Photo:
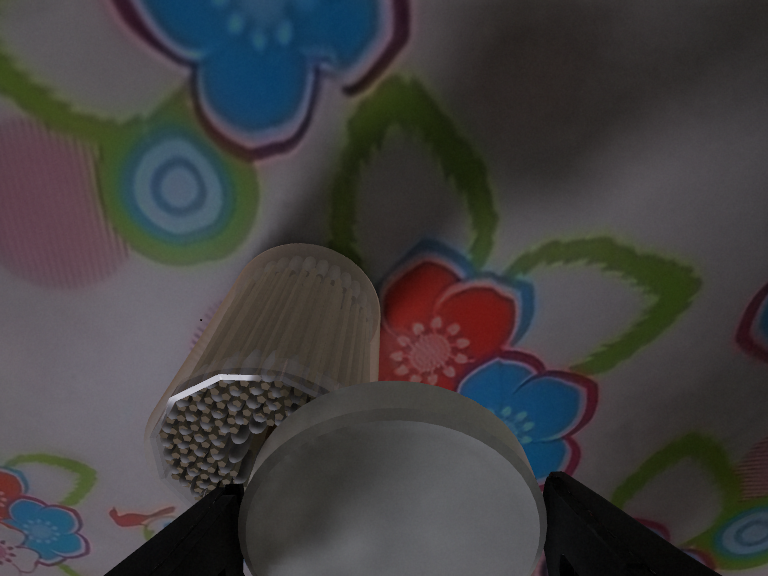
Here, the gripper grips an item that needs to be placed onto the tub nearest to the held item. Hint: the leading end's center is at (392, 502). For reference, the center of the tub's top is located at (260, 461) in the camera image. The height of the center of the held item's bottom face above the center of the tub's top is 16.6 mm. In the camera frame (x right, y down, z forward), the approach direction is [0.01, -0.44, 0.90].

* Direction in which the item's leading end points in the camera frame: [-0.02, -0.36, 0.93]
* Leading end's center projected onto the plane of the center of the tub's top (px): (391, 440)
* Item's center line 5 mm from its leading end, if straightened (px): (392, 525)

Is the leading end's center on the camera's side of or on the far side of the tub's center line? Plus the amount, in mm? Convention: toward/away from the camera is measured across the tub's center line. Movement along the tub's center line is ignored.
Camera's side, 12 mm

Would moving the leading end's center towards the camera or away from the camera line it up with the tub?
Away

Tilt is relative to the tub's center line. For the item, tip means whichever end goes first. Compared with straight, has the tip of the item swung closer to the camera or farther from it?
farther

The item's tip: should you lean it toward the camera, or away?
toward

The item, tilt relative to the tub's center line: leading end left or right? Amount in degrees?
0°

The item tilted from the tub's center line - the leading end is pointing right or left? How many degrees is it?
0°

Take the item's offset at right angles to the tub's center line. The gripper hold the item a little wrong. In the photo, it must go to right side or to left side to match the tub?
Left side

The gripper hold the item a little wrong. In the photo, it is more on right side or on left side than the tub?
Right side
